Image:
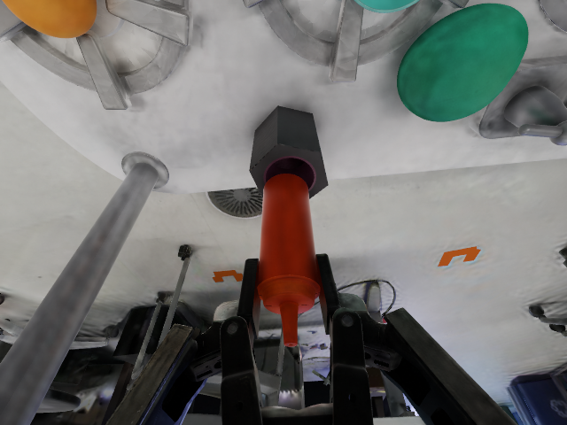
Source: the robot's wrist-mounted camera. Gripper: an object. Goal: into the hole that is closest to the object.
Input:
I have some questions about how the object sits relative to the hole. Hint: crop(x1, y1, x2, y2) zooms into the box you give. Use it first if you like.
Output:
crop(190, 120, 430, 360)
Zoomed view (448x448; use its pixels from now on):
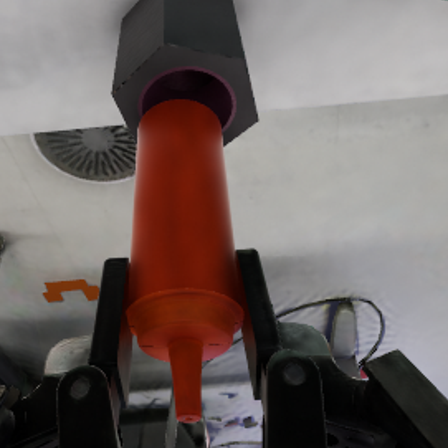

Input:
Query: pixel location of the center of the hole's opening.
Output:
[187, 108]

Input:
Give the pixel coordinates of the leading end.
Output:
[179, 131]

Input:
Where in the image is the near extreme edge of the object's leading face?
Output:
[178, 98]

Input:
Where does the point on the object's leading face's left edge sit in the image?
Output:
[138, 133]

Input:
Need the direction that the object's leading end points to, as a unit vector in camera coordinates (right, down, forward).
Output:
[-0.01, -0.71, 0.70]

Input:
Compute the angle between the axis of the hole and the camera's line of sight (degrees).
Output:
38

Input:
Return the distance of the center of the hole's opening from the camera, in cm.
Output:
19.6 cm

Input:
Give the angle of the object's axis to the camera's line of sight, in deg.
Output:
41

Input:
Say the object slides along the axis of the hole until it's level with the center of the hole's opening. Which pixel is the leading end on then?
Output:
[179, 127]

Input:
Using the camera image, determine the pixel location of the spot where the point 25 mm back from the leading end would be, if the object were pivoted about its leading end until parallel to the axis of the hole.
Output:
[180, 174]

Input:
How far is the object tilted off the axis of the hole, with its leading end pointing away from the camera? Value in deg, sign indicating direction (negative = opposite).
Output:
-1

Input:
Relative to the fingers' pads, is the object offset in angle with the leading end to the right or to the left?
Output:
Right

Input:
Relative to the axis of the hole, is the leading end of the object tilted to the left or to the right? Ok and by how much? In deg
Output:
0°

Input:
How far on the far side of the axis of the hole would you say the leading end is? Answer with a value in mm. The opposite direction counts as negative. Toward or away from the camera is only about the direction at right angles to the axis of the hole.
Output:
+9.8

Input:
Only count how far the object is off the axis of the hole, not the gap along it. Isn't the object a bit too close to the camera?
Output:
No
